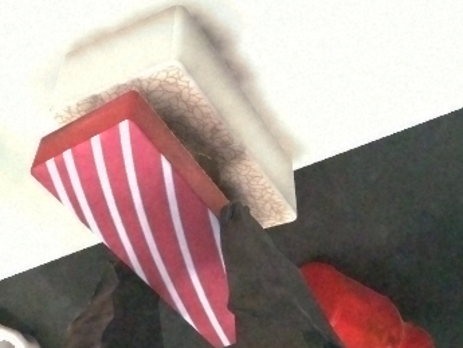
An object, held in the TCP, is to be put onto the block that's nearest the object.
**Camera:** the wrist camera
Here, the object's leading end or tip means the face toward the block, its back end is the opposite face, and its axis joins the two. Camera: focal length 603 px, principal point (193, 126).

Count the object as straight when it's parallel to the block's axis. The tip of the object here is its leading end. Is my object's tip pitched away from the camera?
Yes.

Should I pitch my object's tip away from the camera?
No.

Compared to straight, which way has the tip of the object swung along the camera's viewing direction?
Away from the camera

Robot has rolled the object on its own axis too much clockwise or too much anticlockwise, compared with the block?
anticlockwise
